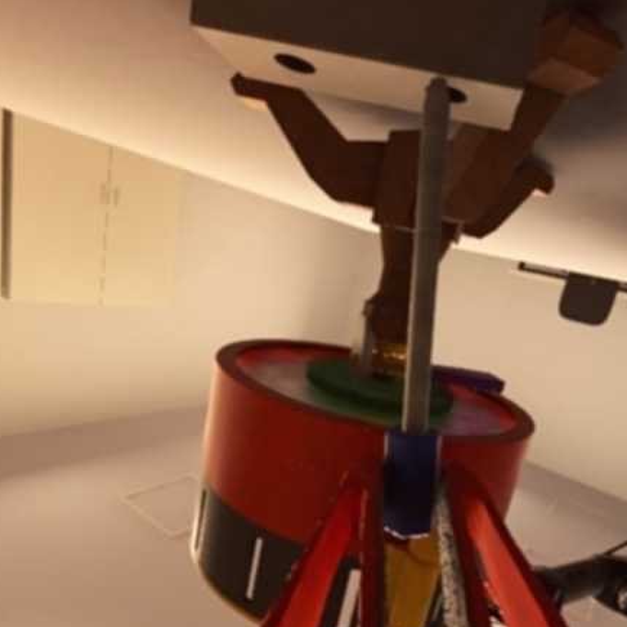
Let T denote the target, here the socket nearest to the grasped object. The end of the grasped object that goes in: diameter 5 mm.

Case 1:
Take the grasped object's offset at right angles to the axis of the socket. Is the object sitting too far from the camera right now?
No

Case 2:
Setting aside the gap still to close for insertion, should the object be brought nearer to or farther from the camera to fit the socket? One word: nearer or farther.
farther

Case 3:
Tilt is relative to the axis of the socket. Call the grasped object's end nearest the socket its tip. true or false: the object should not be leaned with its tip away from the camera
true

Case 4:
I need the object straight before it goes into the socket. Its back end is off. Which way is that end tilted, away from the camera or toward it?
Toward the camera.

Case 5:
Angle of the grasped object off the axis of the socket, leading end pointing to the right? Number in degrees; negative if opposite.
-9.9
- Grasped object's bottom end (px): x=438, y=80
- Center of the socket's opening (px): x=446, y=94
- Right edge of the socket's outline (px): x=467, y=99
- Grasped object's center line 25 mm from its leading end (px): x=428, y=226
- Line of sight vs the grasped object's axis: 68.5 degrees
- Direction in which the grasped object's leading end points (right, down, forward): [0.05, -0.98, -0.21]
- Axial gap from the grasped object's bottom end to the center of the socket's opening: 1 mm
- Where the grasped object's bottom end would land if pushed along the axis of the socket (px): x=440, y=73
